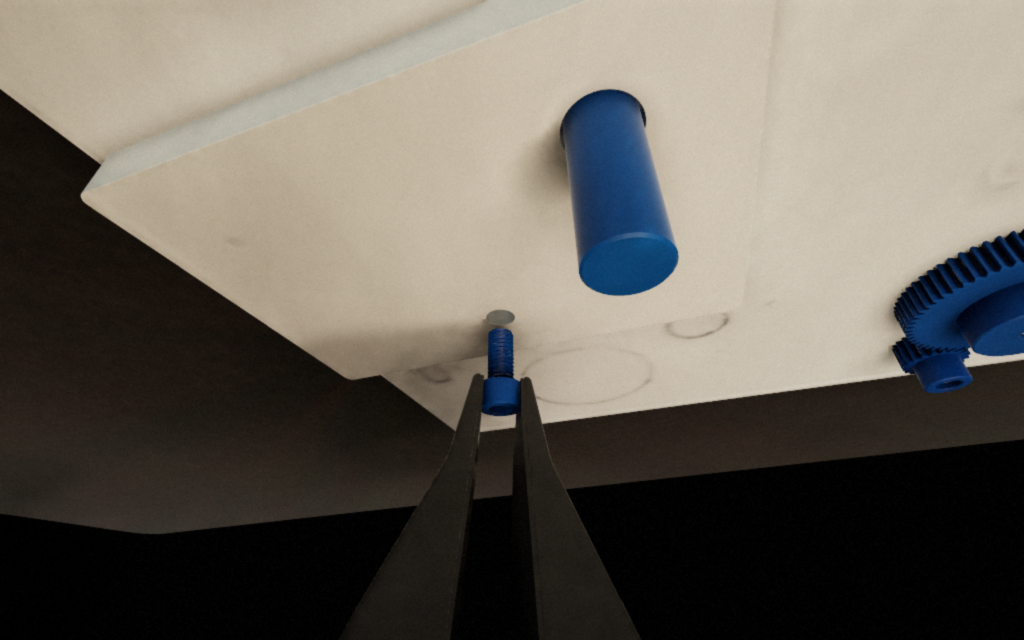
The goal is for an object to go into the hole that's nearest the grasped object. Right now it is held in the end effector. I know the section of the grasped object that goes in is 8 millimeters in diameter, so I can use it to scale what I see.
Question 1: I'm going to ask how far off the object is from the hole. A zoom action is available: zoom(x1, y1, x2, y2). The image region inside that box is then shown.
zoom(410, 300, 570, 460)
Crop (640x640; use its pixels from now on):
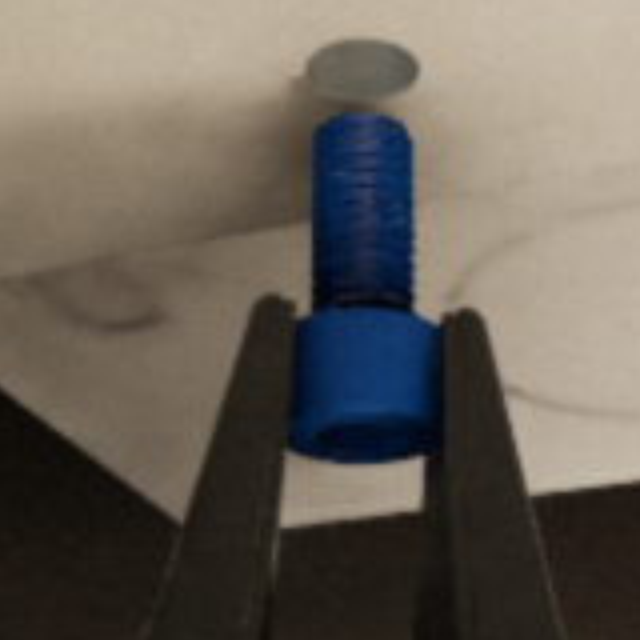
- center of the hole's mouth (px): (362, 72)
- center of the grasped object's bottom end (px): (363, 136)
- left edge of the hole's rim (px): (306, 71)
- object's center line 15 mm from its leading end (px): (362, 310)
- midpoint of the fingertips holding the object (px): (372, 348)
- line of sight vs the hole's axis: 57°
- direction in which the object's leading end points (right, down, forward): [-0.01, -0.87, 0.49]
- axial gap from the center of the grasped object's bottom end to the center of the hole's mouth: 6.4 mm
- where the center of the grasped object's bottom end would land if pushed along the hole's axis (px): (363, 70)
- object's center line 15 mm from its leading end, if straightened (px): (362, 305)
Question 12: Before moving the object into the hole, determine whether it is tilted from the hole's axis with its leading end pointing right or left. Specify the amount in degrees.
0°
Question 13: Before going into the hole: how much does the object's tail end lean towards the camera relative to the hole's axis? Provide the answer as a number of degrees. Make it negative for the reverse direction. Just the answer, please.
-4
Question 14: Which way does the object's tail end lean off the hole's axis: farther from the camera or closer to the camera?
farther
